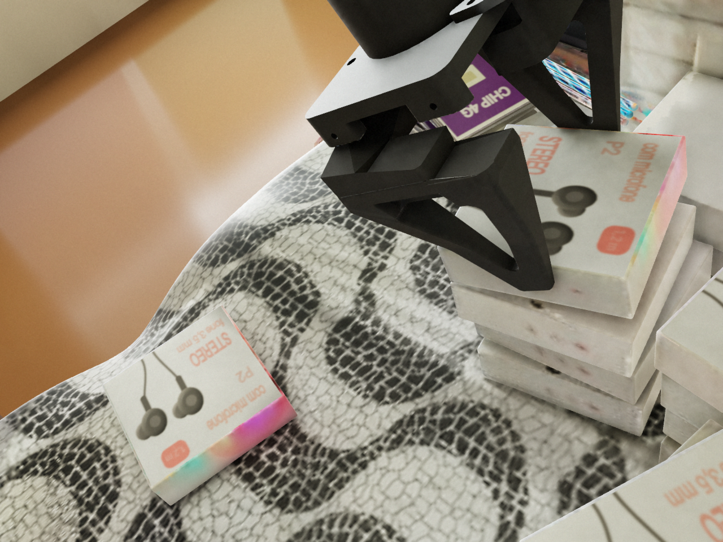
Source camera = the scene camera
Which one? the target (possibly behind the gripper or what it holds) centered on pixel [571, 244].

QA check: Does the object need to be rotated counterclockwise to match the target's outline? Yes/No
No
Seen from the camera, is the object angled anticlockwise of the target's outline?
Yes
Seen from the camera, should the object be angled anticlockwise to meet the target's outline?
No
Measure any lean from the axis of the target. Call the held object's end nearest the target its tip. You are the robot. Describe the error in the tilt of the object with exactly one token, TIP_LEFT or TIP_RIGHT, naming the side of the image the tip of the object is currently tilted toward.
TIP_RIGHT
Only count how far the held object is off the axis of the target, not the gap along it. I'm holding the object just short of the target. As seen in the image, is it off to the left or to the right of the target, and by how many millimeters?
To the left, 1.2 mm
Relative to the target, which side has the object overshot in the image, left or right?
Left
